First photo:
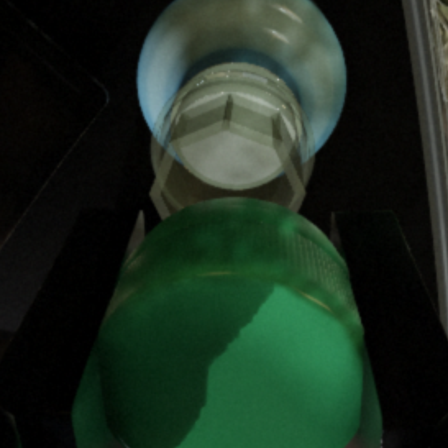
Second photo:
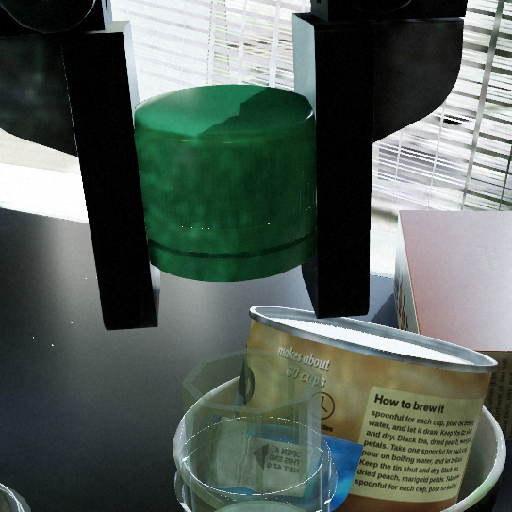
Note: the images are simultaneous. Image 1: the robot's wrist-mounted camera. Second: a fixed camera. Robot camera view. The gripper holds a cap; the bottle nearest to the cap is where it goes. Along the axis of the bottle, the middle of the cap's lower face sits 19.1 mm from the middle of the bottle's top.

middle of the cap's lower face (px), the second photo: (231, 242)

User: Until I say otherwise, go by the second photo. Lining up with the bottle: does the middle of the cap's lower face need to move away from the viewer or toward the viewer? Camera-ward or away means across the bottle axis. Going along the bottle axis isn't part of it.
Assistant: toward

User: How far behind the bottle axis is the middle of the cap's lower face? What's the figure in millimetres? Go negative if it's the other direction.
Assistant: 5.2
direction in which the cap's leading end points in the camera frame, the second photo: [0.02, 0.79, 0.61]
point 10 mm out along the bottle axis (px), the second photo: (249, 316)

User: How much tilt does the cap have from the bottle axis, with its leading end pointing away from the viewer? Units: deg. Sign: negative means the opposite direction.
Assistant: 5

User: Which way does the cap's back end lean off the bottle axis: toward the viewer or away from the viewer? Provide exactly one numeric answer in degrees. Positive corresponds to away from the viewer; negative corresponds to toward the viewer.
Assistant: -5
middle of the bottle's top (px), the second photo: (251, 378)
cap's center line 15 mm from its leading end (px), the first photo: (232, 374)
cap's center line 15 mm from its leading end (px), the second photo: (224, 134)
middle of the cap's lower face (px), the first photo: (236, 302)
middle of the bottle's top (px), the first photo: (227, 194)

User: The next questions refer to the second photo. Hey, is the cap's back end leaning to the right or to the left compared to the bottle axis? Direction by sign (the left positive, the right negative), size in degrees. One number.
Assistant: 1

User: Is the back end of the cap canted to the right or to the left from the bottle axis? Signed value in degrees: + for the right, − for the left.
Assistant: -1
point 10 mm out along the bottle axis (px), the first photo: (223, 226)
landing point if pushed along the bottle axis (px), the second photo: (237, 363)
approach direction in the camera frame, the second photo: [0.02, 0.84, 0.54]
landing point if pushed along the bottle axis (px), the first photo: (241, 230)
